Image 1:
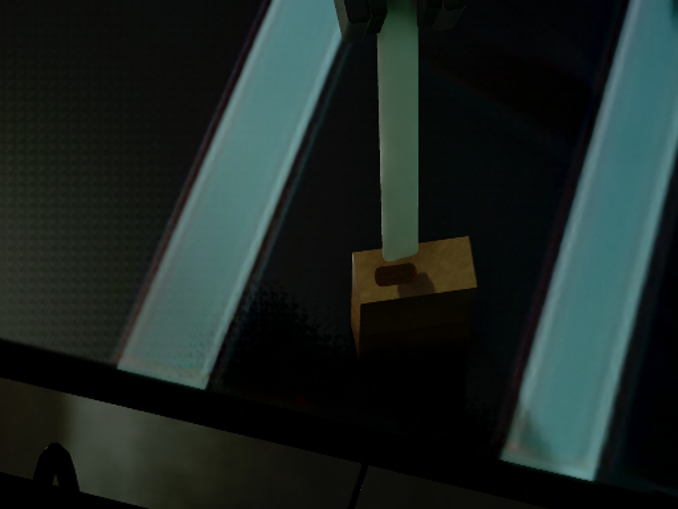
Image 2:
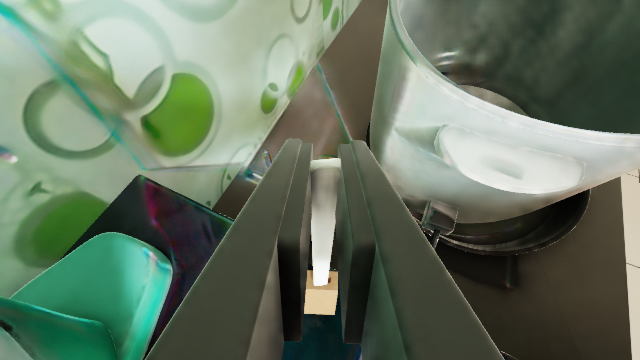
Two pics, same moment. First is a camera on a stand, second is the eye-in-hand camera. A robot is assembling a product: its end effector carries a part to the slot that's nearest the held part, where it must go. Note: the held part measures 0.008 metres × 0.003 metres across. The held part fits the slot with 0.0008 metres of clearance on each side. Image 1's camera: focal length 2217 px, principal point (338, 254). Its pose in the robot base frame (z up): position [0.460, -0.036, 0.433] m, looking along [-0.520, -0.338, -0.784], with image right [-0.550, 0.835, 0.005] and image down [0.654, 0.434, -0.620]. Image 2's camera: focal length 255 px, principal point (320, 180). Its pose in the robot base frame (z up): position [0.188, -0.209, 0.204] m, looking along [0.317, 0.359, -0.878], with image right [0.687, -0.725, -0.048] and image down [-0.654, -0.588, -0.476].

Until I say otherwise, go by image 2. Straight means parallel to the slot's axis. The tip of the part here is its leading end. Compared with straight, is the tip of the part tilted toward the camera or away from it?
The tip is tilted 15.4° away from the camera.
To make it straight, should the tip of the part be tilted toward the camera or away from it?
The tip should be tilted 15.4° toward the camera.
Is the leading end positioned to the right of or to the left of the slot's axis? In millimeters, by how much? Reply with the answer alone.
1.4 mm left
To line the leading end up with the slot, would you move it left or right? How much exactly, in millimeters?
1.4 mm right
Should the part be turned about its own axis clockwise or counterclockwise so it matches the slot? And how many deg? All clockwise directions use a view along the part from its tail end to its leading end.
9.4° clockwise
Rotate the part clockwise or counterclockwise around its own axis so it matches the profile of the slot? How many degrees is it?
9.4° clockwise
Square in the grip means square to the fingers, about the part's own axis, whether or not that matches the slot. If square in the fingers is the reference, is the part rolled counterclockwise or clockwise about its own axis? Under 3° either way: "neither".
Counterclockwise
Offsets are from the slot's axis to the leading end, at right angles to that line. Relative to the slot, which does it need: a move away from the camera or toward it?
away
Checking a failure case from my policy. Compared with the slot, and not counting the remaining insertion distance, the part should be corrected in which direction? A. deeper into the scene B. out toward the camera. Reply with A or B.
A
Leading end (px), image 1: (400, 252)
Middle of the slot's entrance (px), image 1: (395, 274)
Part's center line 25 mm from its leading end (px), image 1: (399, 192)
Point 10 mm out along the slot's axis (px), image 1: (396, 263)
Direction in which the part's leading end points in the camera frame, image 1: [0.03, 0.51, 0.86]
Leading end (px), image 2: (320, 282)
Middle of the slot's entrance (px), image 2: (323, 279)
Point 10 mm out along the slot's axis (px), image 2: (323, 270)
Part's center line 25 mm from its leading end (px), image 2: (321, 269)
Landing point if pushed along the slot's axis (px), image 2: (320, 285)
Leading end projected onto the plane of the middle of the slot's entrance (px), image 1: (399, 256)
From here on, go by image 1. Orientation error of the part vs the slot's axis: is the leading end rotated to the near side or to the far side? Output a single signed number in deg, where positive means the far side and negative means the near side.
-15.1
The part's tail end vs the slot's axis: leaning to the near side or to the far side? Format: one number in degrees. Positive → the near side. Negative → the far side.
-15.1
